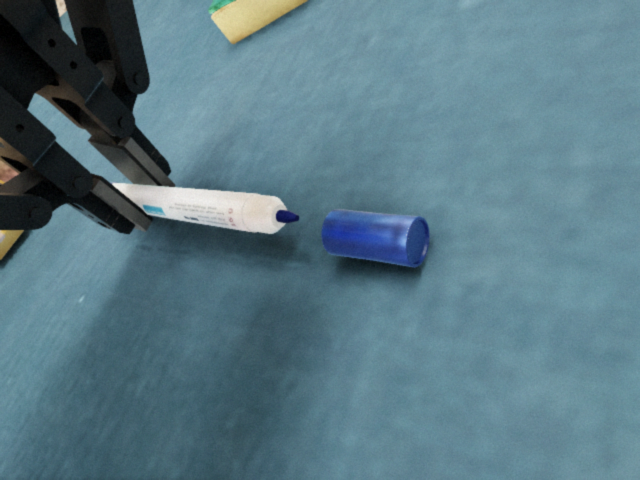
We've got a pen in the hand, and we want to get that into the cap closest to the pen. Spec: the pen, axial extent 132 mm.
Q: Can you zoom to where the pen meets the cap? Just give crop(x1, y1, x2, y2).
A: crop(220, 150, 380, 310)
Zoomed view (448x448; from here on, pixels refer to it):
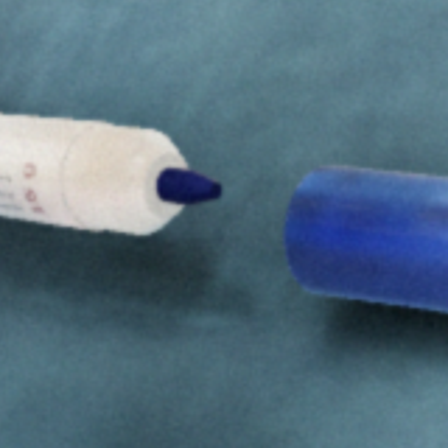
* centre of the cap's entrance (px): x=323, y=229
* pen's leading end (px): x=216, y=190
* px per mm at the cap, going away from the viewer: 5.1
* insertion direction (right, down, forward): [0.77, 0.11, -0.63]
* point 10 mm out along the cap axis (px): x=258, y=221
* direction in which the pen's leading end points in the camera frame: [0.77, 0.12, -0.63]
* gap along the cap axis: 11.3 mm
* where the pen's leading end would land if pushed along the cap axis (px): x=290, y=198
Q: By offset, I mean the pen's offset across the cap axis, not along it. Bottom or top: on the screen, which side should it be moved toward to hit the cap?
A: bottom
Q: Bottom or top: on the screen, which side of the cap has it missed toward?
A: top
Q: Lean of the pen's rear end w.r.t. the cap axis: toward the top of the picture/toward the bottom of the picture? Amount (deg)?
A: up, 1 degree
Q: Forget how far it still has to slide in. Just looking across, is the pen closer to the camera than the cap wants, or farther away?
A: closer
